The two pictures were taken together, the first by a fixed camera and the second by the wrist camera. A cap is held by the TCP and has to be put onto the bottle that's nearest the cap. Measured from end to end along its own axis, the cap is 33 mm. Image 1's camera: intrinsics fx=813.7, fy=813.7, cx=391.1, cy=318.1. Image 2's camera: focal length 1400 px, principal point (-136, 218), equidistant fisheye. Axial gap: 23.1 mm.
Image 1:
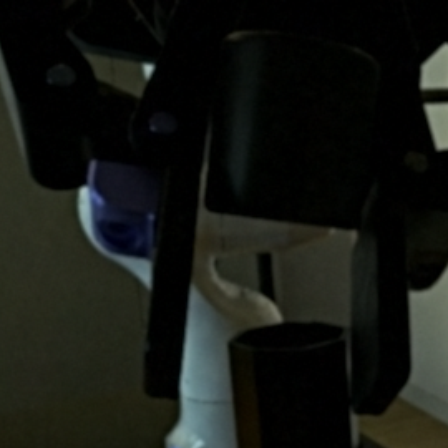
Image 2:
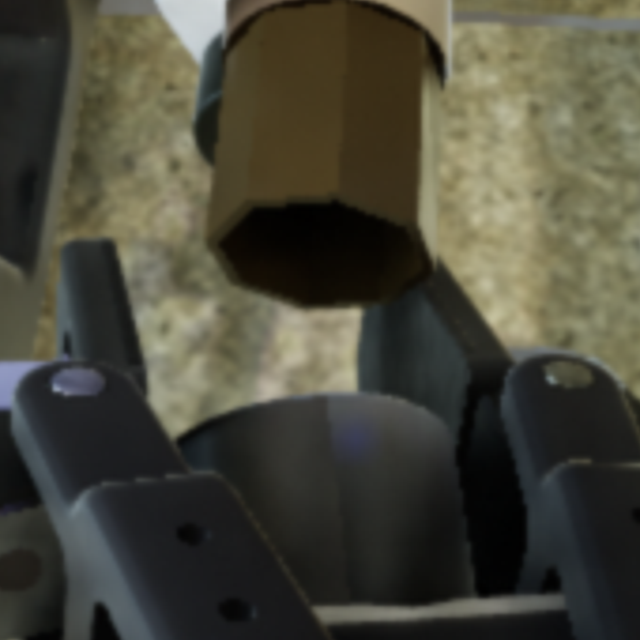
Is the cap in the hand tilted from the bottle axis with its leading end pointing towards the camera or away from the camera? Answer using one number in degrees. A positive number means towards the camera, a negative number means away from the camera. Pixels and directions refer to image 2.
-2

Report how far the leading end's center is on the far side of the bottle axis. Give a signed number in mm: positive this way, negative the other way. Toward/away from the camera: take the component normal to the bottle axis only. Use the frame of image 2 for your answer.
0.1
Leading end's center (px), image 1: (282, 221)
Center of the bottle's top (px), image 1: (291, 334)
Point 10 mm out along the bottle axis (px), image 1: (287, 286)
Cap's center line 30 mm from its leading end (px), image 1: (299, 66)
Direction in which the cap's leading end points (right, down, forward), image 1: [-0.13, 0.99, 0.11]
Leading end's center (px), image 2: (301, 454)
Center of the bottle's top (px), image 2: (321, 256)
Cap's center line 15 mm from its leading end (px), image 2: (315, 596)
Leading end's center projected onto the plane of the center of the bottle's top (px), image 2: (321, 256)
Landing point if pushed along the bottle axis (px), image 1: (291, 334)
